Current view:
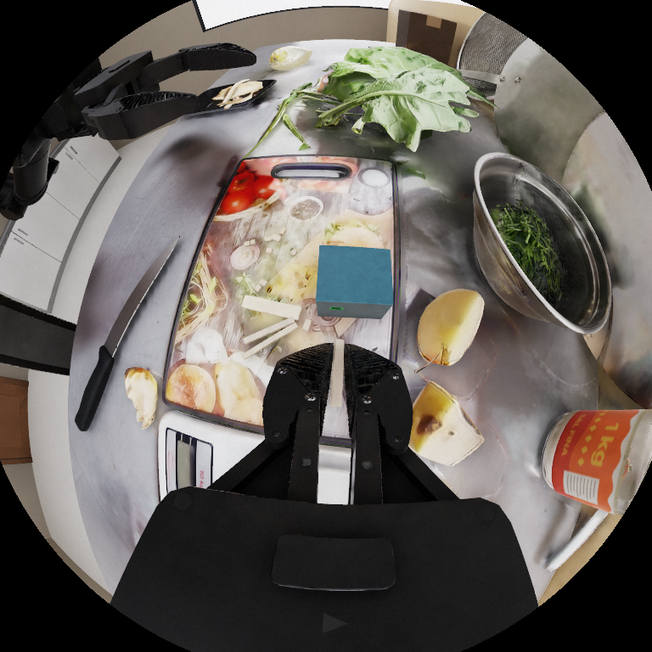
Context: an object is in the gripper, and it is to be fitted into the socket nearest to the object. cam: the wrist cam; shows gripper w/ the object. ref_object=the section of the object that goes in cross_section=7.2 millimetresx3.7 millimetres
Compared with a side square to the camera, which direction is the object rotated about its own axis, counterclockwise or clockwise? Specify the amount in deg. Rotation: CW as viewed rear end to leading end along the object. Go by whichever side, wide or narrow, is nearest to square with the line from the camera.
Unclear from this view: somewhere between 56° clockwise and 11° clockwise. A closer look or another angle would help.

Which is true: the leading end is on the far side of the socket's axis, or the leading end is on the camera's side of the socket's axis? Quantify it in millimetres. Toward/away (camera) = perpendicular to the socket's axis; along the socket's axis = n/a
Hard to tell from this view: somewhere between 7 mm to the camera's side and 3 mm to the far side. I'd look again from closer, or from another side.

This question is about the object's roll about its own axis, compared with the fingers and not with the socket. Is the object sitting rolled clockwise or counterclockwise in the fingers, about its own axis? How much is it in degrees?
Unclear from this view: somewhere between 44° clockwise and 1° counterclockwise. A closer look or another angle would help.

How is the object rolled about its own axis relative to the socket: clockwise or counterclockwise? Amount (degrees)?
Can't tell exactly from this view: probably between 43° clockwise and 2° counterclockwise. I'd look again from closer, or from another side.
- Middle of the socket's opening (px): (336, 308)
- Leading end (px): (339, 339)
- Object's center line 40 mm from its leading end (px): (336, 397)
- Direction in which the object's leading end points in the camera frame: [0.06, -0.97, 0.25]
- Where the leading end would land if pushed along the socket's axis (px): (340, 308)
